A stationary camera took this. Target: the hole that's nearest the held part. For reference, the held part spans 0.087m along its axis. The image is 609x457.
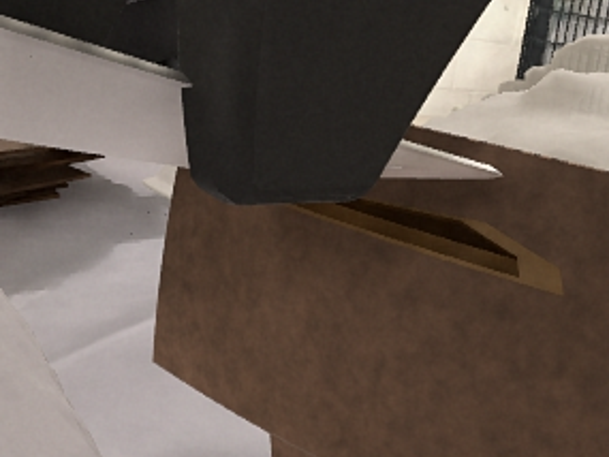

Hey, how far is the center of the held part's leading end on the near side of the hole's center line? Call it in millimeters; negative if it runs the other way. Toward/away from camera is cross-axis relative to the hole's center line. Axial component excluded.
1.3
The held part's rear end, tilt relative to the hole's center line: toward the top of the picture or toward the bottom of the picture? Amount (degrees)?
up, 0.6°
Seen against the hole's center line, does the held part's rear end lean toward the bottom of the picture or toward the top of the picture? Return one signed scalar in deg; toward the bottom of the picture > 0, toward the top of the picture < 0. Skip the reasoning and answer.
-0.6
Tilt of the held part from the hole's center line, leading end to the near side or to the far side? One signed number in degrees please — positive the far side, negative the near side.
1.4
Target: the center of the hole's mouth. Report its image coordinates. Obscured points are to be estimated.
(367, 211)
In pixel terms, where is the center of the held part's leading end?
(366, 174)
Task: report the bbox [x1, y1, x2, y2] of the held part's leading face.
[266, 171, 490, 178]
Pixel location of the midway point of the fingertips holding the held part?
(112, 134)
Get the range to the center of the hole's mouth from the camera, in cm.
9.1 cm
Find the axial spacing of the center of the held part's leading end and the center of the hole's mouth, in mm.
3.1 mm
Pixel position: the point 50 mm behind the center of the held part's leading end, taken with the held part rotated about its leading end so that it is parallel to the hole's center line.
(5, 113)
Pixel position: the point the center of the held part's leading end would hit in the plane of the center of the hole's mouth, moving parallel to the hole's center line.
(379, 176)
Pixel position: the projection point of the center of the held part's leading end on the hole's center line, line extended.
(354, 210)
